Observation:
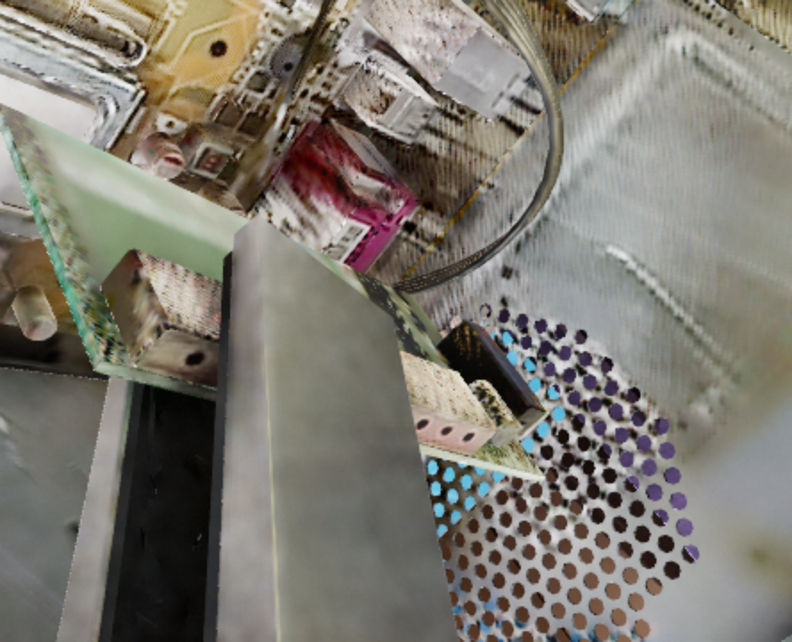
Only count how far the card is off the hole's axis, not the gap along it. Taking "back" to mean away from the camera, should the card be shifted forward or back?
back
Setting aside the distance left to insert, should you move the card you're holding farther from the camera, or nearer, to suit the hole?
Farther
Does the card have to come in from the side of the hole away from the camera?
No
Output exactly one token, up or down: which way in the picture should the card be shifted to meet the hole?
up
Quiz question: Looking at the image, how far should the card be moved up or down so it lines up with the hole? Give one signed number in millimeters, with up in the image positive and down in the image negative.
+11 mm
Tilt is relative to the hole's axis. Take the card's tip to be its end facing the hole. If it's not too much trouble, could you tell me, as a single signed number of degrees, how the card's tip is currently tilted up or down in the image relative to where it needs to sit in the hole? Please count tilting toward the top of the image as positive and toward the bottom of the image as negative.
-6°
